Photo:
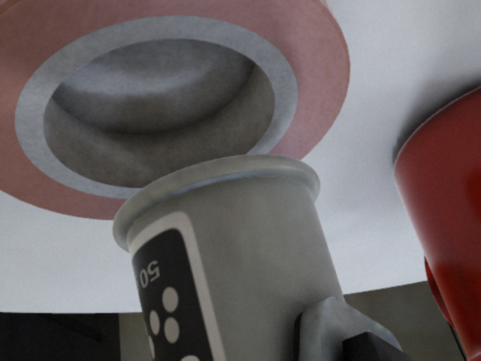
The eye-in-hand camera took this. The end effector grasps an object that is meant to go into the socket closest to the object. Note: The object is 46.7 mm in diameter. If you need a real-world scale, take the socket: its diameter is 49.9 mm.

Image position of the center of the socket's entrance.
(164, 125)
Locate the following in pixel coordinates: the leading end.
(216, 203)
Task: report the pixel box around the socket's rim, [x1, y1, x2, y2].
[42, 39, 274, 188]
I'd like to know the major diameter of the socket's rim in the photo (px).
233
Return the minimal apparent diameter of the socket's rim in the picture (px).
146
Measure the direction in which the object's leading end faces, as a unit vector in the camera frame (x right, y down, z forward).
[-0.26, -0.87, 0.41]
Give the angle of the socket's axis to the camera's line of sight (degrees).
52
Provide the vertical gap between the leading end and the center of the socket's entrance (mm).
15
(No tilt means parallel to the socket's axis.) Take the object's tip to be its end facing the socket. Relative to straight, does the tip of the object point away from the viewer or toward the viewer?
toward
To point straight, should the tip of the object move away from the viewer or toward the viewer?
away
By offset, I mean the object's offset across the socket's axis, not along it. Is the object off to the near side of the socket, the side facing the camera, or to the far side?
far
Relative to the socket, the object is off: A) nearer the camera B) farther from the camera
B
